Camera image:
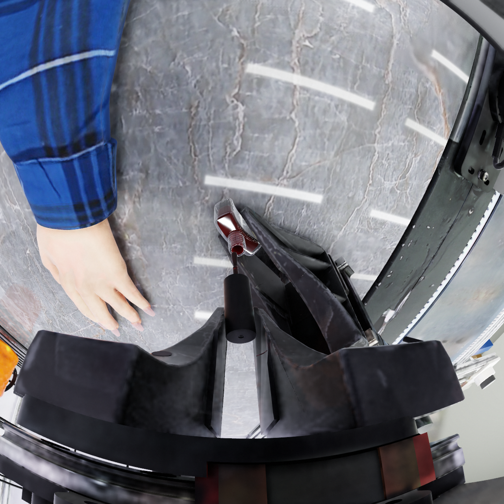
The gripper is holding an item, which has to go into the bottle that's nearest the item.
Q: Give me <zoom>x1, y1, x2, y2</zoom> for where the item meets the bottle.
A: <zoom>180, 210, 280, 310</zoom>
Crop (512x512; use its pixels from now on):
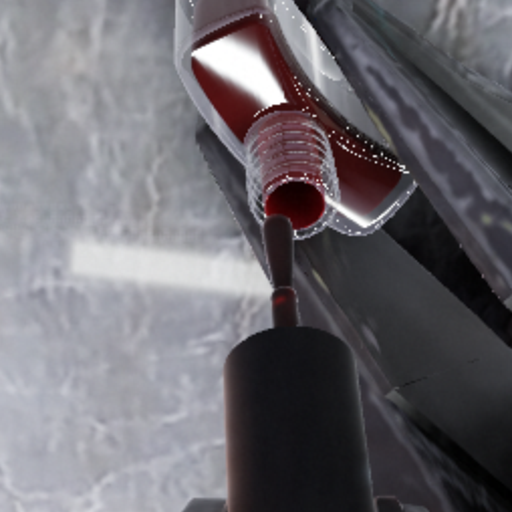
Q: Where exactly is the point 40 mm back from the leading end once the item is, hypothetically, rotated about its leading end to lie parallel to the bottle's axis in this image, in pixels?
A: (292, 453)
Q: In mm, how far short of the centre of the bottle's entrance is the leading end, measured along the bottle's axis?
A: 3.2 mm
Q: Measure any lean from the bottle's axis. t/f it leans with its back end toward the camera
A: false
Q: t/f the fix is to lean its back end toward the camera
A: true
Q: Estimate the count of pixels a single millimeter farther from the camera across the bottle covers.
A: 6.4
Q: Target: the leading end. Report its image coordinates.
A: (276, 222)
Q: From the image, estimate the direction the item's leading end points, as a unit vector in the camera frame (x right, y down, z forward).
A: [-0.10, -0.66, 0.74]
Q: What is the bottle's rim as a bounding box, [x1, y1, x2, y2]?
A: [266, 182, 323, 228]
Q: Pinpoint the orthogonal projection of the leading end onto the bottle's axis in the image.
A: (296, 220)
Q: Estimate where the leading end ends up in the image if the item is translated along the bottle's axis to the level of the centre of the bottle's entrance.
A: (275, 207)
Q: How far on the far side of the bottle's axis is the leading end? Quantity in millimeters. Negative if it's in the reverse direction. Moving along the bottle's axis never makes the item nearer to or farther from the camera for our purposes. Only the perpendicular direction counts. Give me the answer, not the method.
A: 0.0
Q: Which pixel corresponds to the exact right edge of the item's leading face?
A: (292, 221)
